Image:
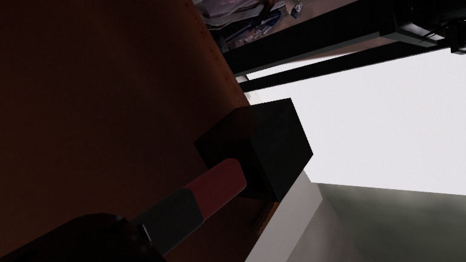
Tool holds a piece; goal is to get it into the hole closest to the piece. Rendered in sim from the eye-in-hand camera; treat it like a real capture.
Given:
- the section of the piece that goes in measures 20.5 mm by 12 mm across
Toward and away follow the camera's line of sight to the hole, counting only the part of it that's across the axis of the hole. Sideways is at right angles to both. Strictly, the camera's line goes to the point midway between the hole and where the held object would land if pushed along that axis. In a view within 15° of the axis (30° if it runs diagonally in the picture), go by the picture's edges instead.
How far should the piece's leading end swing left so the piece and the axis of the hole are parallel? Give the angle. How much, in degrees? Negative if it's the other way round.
8

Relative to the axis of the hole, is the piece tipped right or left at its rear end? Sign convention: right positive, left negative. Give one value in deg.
-8

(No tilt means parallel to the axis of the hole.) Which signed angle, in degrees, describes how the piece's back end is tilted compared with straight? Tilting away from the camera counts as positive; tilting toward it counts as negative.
-2°

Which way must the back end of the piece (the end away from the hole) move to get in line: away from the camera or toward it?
Away from the camera

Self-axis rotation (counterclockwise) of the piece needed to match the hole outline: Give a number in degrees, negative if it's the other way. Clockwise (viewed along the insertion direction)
0

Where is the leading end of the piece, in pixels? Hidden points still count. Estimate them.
[238, 170]

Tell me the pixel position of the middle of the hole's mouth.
[254, 179]

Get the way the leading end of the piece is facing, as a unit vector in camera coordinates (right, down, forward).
[0.67, -0.41, 0.62]

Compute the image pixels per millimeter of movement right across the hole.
1.7

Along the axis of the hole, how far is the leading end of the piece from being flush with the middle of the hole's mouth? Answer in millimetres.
5.2 mm

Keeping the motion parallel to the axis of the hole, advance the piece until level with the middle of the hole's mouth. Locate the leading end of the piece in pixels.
[243, 165]
